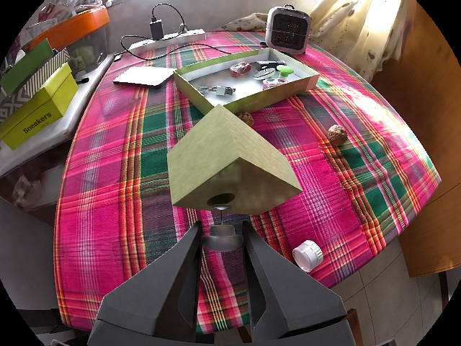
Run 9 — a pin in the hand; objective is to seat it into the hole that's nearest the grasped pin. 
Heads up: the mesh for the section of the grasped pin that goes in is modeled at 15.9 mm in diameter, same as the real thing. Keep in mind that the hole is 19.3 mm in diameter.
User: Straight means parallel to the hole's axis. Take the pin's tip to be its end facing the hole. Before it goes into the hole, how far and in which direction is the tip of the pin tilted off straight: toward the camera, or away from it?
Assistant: 12° toward the camera
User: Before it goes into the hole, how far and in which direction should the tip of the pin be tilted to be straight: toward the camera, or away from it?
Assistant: 12° away from the camera
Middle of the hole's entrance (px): [221, 200]
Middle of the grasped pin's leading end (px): [221, 204]
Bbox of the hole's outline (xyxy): [206, 193, 235, 206]
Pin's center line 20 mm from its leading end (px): [222, 235]
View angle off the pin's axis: 82 degrees
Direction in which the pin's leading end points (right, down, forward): [-0.03, -0.95, 0.31]
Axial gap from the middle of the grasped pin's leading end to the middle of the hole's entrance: 3.3 mm
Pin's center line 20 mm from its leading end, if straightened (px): [229, 234]
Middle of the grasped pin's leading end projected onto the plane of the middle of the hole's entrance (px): [220, 199]
